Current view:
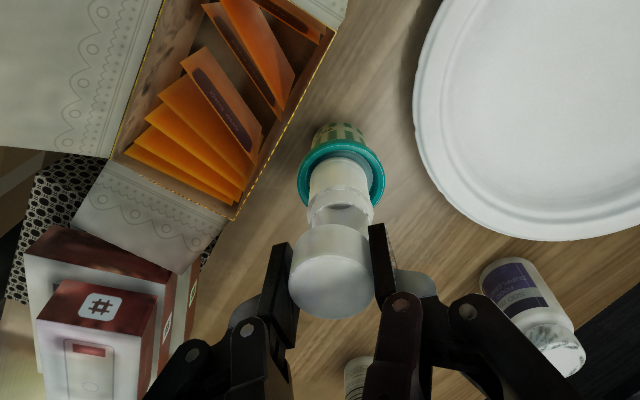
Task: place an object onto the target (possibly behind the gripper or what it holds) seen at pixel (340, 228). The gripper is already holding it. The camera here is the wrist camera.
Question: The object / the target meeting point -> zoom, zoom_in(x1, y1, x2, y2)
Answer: zoom_in(220, 160, 400, 340)
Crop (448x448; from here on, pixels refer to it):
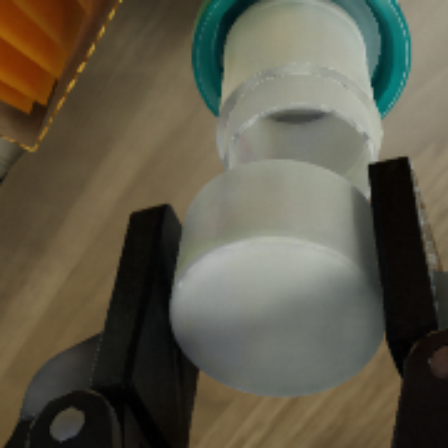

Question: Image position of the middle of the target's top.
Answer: (300, 171)

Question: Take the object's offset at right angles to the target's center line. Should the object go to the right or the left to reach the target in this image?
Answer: The right

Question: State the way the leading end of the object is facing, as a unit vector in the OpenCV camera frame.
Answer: [0.07, -0.53, 0.85]

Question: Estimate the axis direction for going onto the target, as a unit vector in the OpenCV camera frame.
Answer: [0.02, -0.50, 0.86]

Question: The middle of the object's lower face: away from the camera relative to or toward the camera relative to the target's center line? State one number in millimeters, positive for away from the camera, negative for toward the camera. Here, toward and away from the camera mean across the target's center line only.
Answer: -5.3

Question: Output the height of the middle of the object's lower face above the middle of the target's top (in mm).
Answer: 27.6 mm

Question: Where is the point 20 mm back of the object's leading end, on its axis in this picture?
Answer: (276, 327)

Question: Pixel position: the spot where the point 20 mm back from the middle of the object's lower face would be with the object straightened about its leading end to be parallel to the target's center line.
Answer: (282, 324)

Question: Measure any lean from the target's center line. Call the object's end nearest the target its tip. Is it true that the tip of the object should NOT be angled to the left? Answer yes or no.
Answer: no

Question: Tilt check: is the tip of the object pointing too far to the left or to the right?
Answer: right

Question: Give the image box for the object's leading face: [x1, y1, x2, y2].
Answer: [183, 158, 381, 313]
